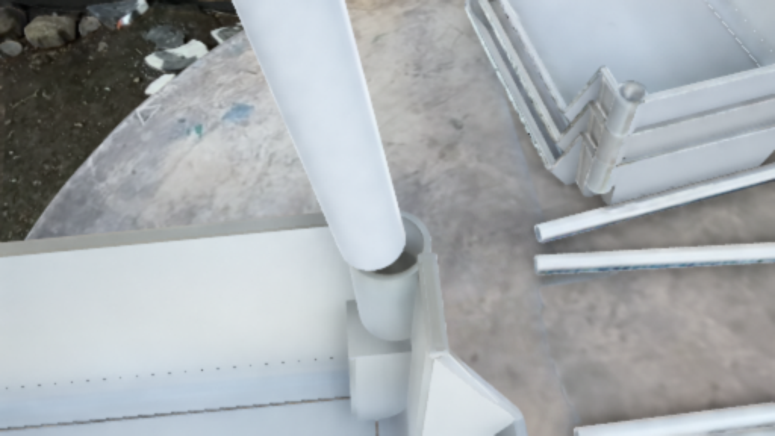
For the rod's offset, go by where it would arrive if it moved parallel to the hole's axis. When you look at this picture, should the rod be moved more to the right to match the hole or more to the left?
right
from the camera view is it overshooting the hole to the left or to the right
to the left
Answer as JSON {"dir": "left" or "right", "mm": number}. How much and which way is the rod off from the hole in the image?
{"dir": "left", "mm": 3}
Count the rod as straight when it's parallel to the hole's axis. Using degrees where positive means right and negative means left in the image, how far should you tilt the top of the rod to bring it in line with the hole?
6°
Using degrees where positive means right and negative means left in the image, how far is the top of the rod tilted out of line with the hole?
-6°
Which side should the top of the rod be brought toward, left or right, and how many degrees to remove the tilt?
Right, 6°
